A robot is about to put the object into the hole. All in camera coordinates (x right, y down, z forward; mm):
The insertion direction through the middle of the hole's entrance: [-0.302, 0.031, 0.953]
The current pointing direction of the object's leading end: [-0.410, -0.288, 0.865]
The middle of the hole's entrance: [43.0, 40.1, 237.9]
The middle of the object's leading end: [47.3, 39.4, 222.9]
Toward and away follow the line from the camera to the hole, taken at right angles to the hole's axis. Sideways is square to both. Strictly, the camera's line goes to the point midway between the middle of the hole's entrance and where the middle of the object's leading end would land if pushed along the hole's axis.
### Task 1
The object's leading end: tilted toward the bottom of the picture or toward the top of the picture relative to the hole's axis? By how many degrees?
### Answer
16° up
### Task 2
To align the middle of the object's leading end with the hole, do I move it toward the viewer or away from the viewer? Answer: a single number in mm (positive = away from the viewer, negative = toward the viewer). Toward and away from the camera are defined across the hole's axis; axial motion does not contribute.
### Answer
0.5
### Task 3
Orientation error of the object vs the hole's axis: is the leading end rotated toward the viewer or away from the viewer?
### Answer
toward
